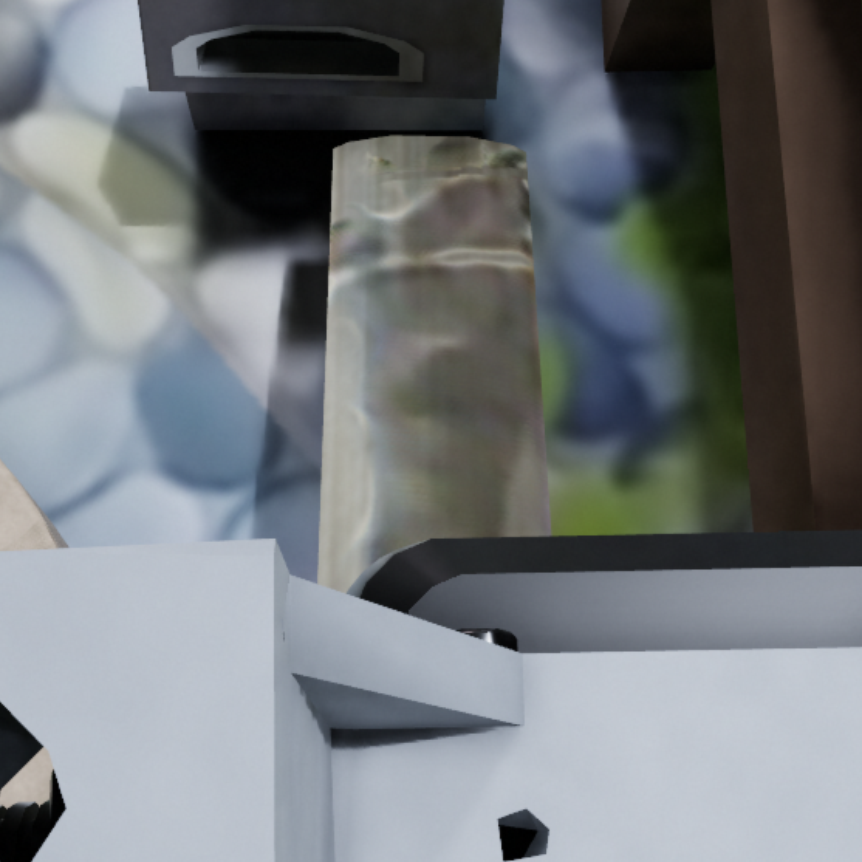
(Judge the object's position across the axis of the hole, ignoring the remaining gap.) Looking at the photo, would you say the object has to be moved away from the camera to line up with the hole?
No
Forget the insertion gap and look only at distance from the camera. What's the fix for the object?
Move it toward the camera.
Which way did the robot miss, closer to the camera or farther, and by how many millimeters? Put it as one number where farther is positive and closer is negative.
+17.3 mm
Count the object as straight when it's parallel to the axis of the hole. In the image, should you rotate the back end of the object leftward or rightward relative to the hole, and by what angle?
Leftward, 2°
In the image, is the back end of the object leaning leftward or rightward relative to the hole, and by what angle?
Rightward, 2°
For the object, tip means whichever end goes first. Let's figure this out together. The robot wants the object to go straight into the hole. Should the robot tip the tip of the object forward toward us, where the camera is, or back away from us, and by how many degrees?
Back away from us, 13 degrees.
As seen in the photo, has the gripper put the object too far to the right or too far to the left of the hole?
It has put it too far to the right.
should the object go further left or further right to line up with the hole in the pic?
further left
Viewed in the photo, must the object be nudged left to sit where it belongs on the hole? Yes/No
Yes
